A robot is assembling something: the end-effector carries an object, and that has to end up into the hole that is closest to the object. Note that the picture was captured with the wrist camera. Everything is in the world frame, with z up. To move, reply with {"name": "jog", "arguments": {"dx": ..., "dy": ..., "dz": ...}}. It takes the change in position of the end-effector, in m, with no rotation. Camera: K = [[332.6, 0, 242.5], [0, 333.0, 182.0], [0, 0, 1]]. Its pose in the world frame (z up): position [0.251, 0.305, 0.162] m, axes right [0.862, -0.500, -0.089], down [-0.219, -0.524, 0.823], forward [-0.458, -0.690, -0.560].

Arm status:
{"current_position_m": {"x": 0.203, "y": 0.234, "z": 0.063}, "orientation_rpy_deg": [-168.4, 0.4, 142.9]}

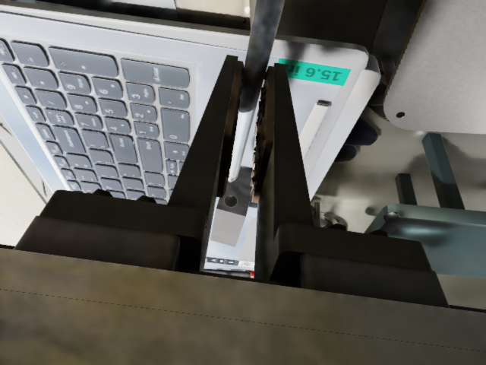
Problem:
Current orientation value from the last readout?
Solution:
[-168.4, 0.4, 142.9]
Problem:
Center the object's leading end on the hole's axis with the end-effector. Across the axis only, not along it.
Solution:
{"name": "jog", "arguments": {"dx": 0.002, "dy": -0.002, "dz": 0.003}}
